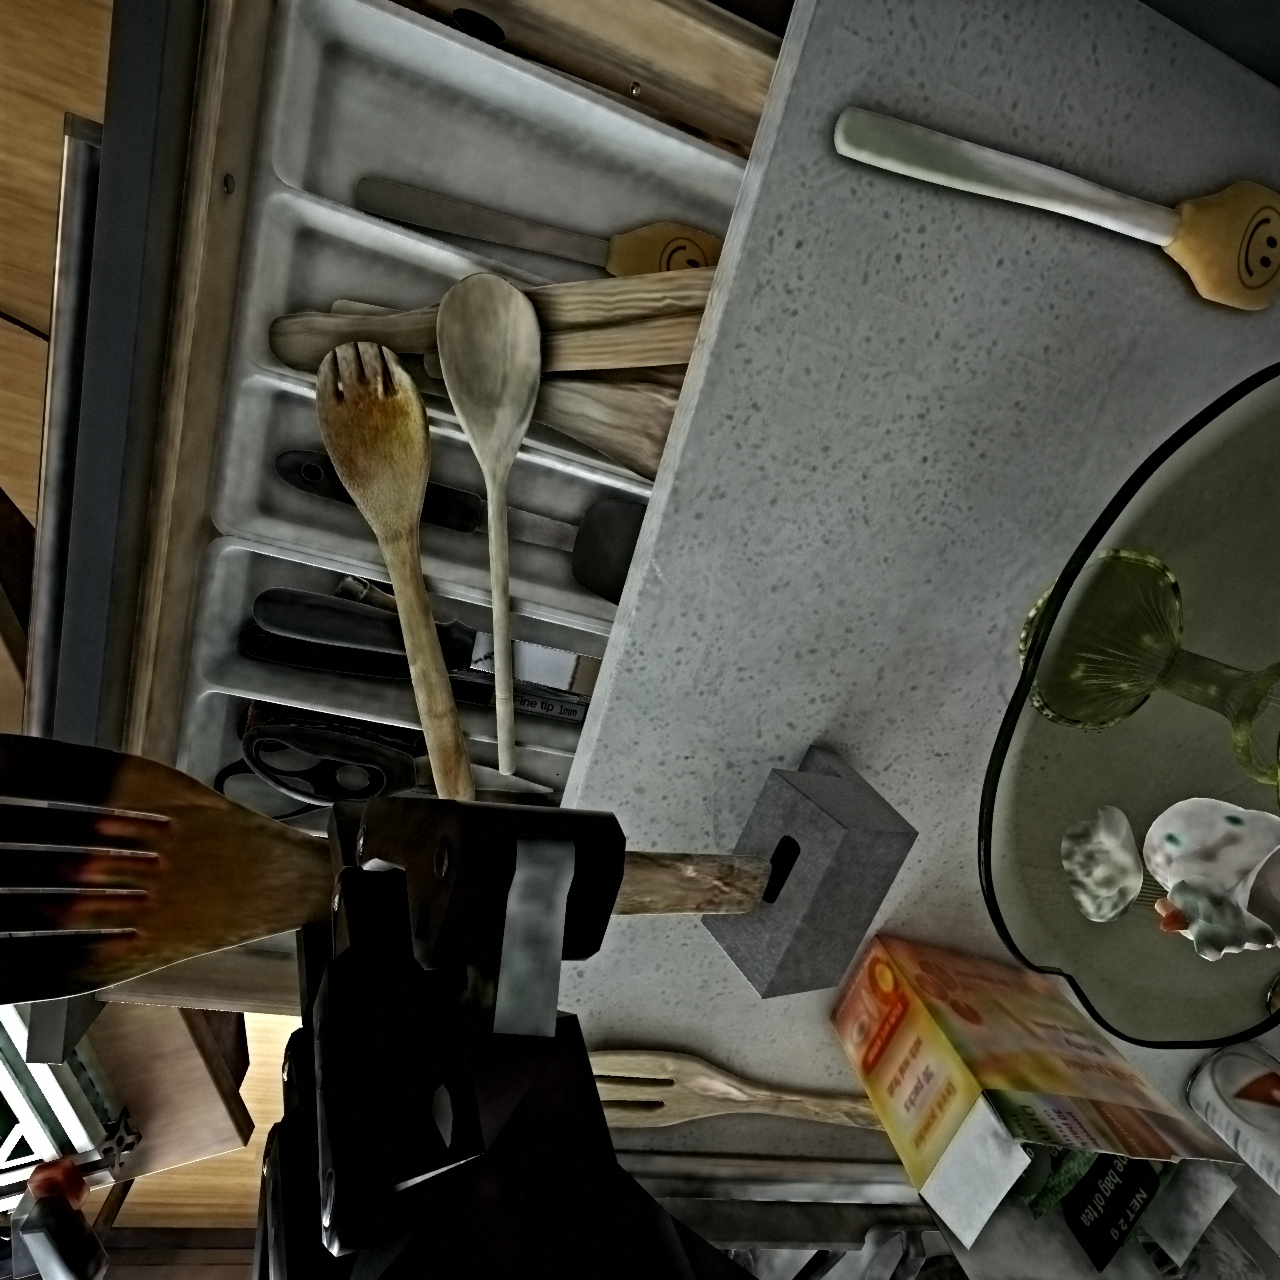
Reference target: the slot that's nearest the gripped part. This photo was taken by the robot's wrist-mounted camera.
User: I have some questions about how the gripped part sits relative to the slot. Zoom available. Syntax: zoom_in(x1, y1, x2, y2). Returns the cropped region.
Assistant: zoom_in(600, 730, 860, 990)
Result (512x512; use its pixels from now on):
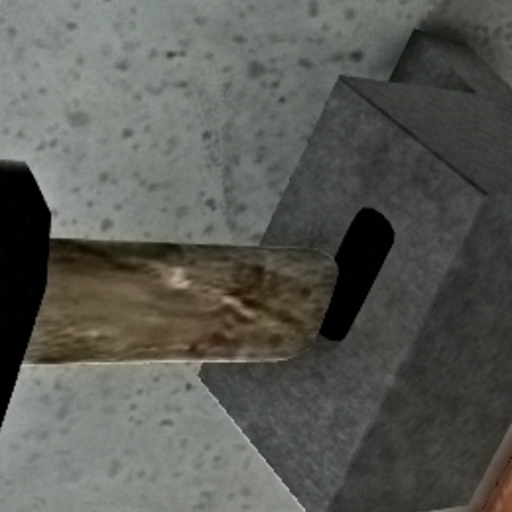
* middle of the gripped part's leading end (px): (324, 303)
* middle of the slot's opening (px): (351, 274)
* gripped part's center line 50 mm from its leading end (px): (152, 303)
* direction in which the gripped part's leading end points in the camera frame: [0.78, 0.22, 0.58]
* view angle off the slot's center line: 40°
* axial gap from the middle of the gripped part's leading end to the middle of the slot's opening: 2.2 mm
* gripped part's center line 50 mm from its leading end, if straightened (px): (151, 307)
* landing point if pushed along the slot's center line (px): (330, 303)

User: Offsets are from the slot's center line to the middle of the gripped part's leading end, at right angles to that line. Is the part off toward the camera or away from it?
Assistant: away

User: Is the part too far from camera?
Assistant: Yes

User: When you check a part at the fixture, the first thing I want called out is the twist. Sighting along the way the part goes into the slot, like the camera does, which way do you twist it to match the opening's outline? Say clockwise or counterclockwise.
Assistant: clockwise

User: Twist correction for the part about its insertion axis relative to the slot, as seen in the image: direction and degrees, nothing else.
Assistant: clockwise 7°
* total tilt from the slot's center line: 1°
